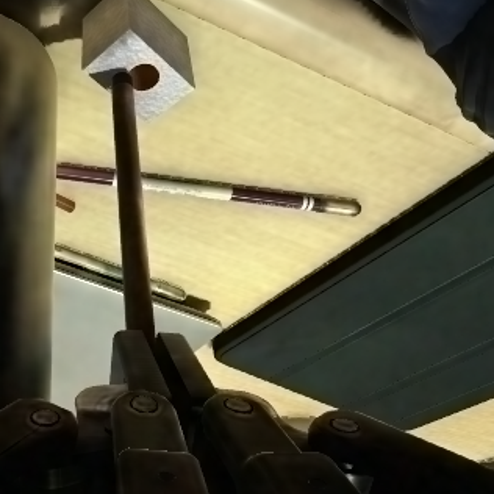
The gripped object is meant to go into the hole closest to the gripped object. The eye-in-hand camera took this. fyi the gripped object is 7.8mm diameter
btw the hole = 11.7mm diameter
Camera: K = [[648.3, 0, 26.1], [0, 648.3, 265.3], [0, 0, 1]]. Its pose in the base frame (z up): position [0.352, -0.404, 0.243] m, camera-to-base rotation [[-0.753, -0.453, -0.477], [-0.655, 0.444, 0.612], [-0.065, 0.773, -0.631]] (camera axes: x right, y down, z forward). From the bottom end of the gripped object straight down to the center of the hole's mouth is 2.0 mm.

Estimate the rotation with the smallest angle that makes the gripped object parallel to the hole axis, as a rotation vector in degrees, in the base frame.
[2, 4, 0]

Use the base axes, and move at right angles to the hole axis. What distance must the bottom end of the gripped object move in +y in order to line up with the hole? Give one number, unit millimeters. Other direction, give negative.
-5

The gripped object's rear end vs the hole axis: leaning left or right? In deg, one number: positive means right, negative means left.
0.9

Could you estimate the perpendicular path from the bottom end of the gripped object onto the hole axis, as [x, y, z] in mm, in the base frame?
[-6.5, -5.0, 0.0]

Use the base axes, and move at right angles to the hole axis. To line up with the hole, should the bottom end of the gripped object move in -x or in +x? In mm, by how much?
-x, 6 mm

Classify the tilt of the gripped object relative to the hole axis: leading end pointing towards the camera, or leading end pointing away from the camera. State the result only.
towards

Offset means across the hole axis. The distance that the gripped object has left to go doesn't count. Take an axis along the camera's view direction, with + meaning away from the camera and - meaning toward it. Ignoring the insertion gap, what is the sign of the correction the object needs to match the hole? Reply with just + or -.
+

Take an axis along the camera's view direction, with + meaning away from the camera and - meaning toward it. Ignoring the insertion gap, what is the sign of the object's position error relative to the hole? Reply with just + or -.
-
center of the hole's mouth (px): [143, 77]
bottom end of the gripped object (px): [121, 78]
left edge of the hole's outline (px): [127, 79]
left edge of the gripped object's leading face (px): [110, 80]
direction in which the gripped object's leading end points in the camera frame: [0.04, -0.82, 0.57]
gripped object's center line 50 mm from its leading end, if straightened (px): [125, 171]
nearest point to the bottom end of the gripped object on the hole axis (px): [143, 80]
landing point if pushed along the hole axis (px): [121, 75]
